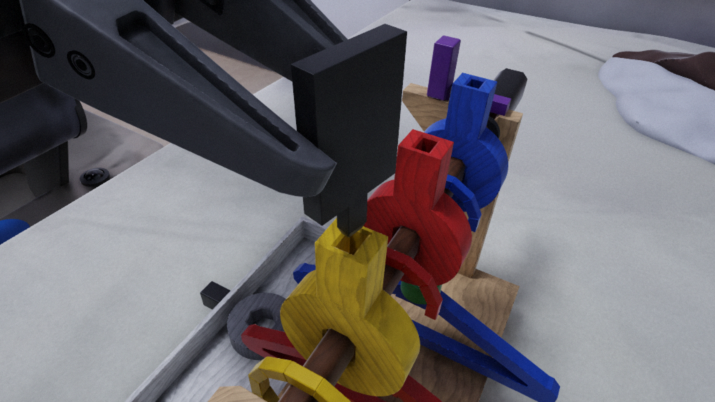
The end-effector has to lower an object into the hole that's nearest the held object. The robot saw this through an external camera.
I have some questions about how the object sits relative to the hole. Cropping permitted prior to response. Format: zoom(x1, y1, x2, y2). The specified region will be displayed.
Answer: zoom(260, 110, 420, 270)
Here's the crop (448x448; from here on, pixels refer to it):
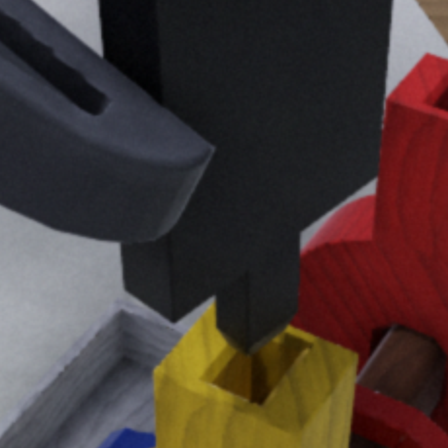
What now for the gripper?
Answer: Turn the object 13.7° anticlockwise, as seen from its tail end. Then slide it straight in.
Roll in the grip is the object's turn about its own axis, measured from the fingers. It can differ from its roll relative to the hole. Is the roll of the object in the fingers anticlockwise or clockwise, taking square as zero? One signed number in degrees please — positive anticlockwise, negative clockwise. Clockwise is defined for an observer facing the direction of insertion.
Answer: -14.8
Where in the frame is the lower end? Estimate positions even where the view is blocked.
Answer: (257, 337)
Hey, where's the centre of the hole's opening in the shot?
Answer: (256, 361)
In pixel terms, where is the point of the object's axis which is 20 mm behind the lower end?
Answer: (257, 191)
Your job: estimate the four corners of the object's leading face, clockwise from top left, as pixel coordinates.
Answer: (220, 345), (265, 311), (292, 329), (248, 364)
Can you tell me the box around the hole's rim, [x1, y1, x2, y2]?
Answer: [205, 322, 307, 403]
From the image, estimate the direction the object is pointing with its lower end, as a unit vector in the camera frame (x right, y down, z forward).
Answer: [-0.01, 0.74, 0.67]
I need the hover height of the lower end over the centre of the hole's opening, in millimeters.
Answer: 3.2
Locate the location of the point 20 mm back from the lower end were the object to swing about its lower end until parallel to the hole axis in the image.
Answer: (262, 189)
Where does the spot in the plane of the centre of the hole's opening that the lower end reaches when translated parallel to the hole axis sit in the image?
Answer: (256, 358)
